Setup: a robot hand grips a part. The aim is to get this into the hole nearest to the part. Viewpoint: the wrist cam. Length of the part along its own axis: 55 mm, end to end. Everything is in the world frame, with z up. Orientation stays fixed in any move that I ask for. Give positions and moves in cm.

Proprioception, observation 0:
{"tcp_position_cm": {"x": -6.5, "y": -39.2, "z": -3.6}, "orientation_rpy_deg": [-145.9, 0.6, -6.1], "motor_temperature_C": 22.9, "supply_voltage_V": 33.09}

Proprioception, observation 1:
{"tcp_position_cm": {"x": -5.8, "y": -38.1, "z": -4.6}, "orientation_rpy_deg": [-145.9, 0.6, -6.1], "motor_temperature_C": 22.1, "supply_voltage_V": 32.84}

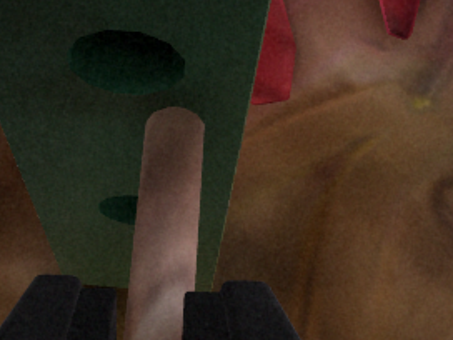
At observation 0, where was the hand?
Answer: {"x": -6.5, "y": -39.2, "z": -3.6}
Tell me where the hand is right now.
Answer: {"x": -5.8, "y": -38.1, "z": -4.6}
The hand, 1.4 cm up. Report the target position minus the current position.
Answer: {"x": 0.0, "y": 0.0, "z": 1.4}
